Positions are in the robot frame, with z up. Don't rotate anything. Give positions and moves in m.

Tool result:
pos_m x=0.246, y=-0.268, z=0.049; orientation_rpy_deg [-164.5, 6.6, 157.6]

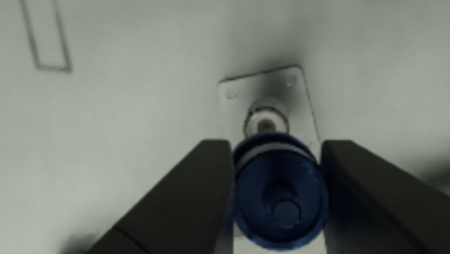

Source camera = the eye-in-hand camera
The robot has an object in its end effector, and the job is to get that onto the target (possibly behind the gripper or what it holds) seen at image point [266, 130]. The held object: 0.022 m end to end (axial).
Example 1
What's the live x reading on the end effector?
0.246
